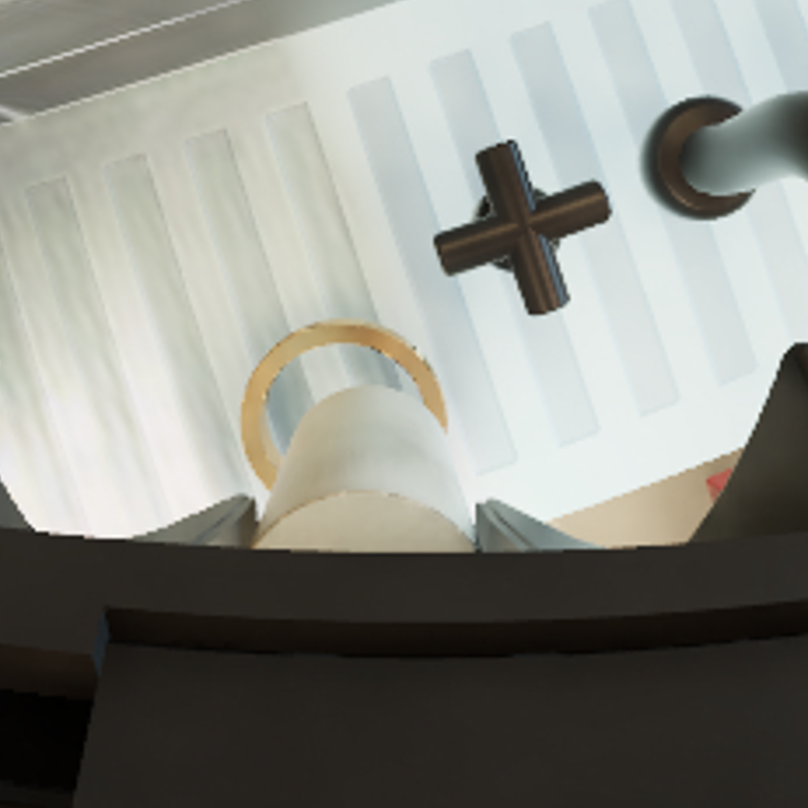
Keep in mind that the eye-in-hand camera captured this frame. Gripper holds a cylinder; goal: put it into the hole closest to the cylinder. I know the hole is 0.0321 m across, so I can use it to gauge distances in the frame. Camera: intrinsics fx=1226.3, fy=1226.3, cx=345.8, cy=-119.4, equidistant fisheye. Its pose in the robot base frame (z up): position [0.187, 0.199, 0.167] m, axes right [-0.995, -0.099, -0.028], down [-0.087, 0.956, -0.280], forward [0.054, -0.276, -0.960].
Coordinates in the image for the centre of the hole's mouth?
[343, 424]
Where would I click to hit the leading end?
[368, 462]
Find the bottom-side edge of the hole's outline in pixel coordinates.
[343, 503]
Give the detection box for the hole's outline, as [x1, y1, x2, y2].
[260, 343, 426, 502]
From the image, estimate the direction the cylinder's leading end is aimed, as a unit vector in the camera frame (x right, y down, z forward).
[0.02, 0.27, 0.96]
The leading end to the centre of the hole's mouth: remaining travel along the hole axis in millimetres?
Can't tell exactly when looking along the axis: roughly 7 to 32 mm. A look from the side would settle it.
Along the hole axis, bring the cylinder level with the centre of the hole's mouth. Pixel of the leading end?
[369, 446]
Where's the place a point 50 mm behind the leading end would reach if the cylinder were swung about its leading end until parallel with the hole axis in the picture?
[365, 525]
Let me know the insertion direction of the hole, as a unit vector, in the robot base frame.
[0.00, 0.00, -1.00]
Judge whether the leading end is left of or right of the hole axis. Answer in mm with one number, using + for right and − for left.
5.1
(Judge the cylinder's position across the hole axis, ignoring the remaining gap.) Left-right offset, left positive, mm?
-5.1 mm
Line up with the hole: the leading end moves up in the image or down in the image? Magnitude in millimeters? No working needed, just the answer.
Up, 4.5 mm
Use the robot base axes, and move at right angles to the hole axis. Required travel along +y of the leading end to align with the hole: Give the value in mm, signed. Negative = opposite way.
-4.0
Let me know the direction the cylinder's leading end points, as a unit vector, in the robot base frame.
[0.01, -0.01, -1.00]
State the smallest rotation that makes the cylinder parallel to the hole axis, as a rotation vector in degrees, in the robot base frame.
[1, 0, 0]
